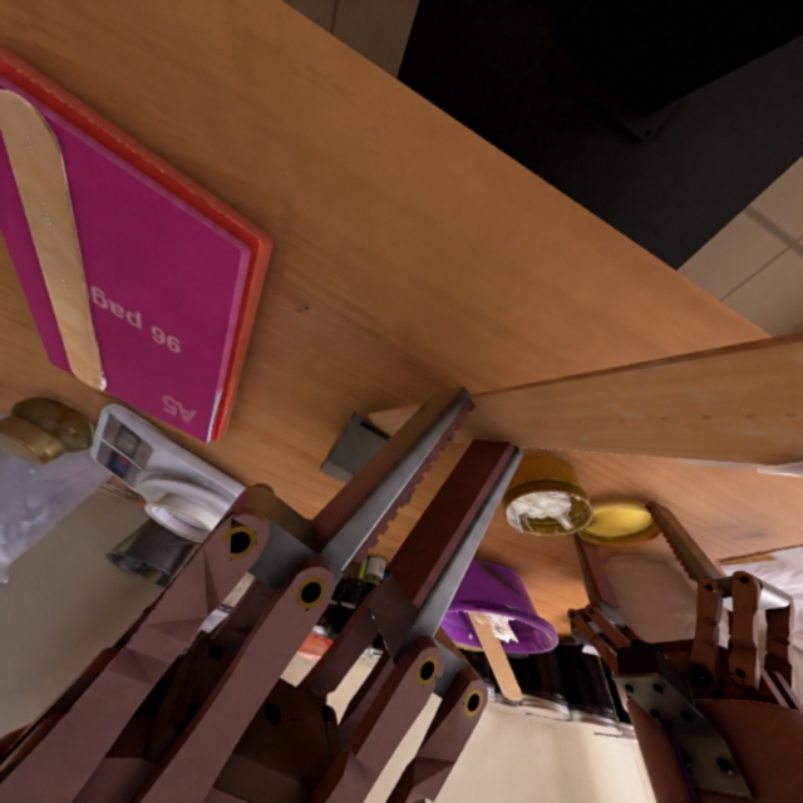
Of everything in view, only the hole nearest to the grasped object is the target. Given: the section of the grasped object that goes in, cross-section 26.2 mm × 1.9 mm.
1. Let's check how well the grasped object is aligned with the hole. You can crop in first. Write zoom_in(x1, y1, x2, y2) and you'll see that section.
zoom_in(320, 360, 450, 490)
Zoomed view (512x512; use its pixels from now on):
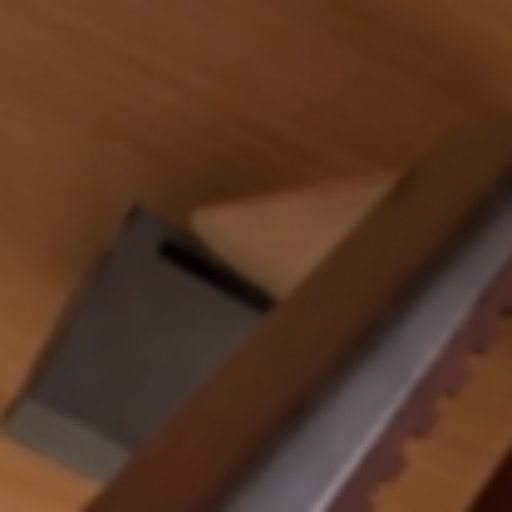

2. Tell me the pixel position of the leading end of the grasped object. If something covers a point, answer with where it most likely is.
[227, 258]

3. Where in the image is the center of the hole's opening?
[223, 281]

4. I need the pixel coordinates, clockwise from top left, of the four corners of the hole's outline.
[164, 235], [290, 307], [282, 325], [154, 254]

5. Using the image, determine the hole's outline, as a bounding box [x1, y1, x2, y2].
[154, 235, 290, 325]

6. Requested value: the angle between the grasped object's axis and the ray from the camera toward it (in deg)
20

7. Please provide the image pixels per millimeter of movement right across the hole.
5.0

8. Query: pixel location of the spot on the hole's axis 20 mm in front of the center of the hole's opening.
[259, 251]

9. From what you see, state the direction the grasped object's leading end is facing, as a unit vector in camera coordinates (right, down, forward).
[-0.42, 0.09, 0.90]

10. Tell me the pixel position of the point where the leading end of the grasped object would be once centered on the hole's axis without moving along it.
[228, 277]

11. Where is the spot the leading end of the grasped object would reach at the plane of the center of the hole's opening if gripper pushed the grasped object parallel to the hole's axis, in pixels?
[222, 262]

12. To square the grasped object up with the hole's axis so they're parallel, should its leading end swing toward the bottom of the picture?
yes

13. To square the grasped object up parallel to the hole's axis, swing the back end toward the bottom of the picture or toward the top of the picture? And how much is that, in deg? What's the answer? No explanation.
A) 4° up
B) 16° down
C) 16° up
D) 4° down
C

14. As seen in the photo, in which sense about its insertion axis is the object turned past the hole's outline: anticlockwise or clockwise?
clockwise

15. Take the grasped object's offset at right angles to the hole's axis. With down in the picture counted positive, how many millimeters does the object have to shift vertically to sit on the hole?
3.7 mm

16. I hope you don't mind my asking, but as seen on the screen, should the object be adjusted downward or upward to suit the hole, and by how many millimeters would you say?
Downward, 3.7 mm

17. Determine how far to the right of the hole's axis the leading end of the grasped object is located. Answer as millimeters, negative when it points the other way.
-0.4
